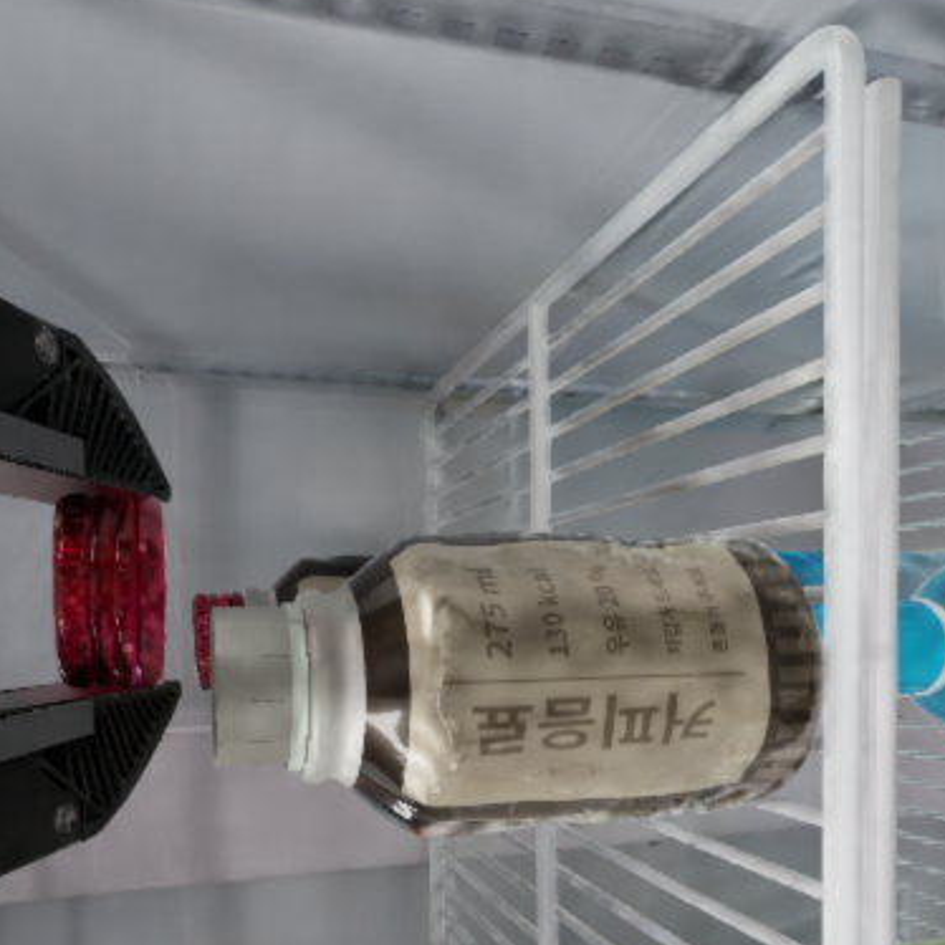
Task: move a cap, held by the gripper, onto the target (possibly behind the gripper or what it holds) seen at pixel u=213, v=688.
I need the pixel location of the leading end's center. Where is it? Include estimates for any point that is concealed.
[162, 592]
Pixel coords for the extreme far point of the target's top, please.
[210, 684]
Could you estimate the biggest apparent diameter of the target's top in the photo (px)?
160 px
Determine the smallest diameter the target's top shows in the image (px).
6 px
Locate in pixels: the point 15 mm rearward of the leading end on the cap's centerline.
[82, 591]
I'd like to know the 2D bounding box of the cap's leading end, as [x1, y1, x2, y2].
[157, 496, 169, 686]
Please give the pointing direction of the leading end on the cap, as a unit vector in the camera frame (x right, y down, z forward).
[0.94, -0.02, 0.35]
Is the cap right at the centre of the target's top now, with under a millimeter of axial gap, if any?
no
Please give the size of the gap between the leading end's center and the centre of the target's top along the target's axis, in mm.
9.5 mm
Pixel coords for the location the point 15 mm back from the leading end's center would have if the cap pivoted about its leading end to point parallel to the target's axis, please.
[82, 592]
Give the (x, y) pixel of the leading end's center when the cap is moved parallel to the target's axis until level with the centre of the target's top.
[211, 591]
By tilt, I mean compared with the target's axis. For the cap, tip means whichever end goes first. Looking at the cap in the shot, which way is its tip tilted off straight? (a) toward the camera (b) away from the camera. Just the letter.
b
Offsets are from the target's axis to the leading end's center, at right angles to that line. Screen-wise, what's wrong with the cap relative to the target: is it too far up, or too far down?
It's too far up on the screen.
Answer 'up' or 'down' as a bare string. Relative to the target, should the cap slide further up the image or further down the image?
down
